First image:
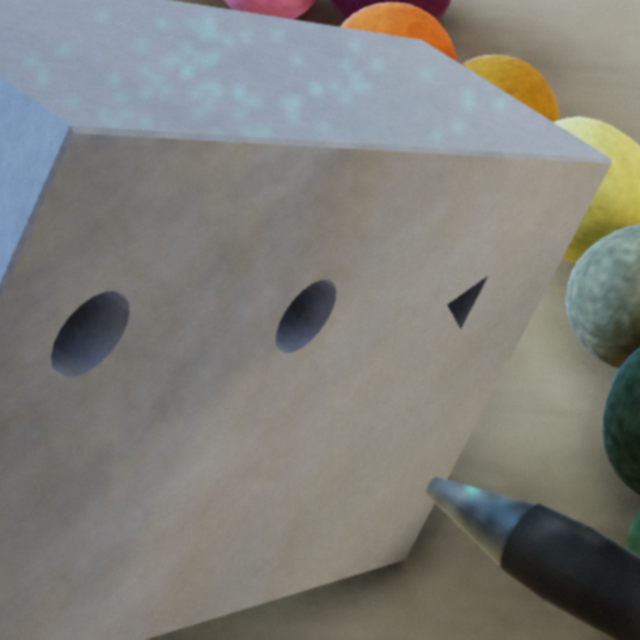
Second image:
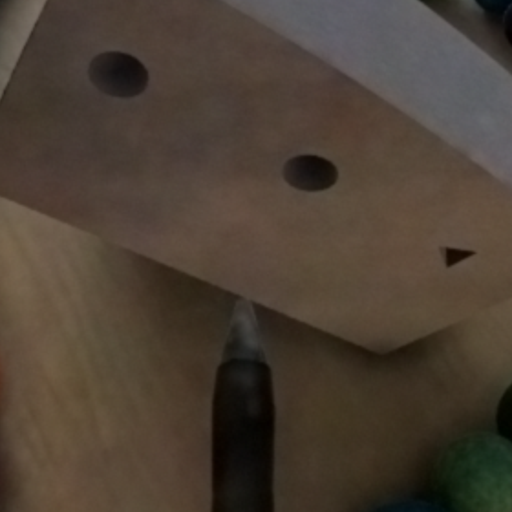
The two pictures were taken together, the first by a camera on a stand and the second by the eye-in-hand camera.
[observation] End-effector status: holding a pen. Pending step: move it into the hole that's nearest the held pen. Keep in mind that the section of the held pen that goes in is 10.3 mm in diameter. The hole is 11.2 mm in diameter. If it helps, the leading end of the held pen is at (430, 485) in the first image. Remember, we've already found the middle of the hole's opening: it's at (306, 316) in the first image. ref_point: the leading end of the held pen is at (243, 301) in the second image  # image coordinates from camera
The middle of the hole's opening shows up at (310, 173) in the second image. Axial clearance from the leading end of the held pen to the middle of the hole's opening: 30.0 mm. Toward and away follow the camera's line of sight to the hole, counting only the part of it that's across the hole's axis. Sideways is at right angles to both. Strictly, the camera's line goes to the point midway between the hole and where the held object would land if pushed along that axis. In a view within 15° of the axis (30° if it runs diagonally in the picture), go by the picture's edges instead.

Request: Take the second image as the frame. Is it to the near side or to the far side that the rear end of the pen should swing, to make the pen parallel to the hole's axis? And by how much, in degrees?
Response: 1° to the far side
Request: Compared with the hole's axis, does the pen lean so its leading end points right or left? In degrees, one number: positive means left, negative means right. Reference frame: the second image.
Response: 7
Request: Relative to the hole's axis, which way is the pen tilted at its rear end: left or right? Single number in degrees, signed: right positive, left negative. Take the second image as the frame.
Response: 7
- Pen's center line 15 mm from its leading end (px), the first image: (534, 544)
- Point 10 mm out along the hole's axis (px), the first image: (363, 357)
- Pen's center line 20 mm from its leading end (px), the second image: (244, 409)
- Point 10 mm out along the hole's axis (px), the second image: (306, 213)
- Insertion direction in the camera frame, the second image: [0.10, -0.88, 0.46]
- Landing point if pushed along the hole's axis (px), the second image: (261, 169)
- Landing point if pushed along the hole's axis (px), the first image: (253, 354)
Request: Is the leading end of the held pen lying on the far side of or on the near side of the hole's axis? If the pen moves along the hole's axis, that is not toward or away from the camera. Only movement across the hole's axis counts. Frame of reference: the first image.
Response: Near side
